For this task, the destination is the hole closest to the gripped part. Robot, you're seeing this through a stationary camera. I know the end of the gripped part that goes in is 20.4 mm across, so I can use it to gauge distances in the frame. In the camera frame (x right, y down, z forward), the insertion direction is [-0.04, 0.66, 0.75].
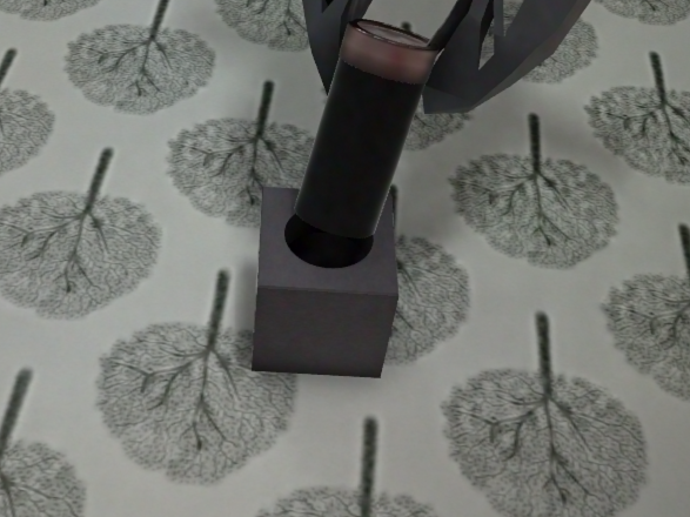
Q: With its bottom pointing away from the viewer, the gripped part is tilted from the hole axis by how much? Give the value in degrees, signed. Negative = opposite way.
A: -24

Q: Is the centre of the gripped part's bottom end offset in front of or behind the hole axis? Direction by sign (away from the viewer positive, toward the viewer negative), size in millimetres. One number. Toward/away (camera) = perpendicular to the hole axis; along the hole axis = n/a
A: -0.1

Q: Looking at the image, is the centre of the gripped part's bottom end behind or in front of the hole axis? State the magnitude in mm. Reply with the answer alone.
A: In front, 0.1 mm

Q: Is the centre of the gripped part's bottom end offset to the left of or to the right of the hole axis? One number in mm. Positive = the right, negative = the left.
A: 0.8

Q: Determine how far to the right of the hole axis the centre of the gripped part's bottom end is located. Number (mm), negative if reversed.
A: 0.8

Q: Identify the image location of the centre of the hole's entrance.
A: (328, 235)

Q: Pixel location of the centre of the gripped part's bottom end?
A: (334, 218)

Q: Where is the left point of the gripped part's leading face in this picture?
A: (294, 207)

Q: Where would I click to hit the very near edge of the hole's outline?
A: (324, 267)

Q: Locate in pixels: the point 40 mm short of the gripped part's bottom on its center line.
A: (385, 59)

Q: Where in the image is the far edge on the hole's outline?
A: (333, 205)

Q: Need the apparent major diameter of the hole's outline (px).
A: 89 px

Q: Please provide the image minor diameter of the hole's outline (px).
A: 63 px

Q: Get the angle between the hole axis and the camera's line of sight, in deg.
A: 45 deg

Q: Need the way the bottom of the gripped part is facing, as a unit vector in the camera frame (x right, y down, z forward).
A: [-0.25, 0.87, 0.43]

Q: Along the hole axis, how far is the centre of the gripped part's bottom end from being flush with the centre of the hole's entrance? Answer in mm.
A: 6.0 mm

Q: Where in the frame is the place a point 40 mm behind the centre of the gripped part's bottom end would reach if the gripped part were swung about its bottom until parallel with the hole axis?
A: (354, 84)

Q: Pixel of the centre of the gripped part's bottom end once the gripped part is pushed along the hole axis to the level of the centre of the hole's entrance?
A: (332, 236)
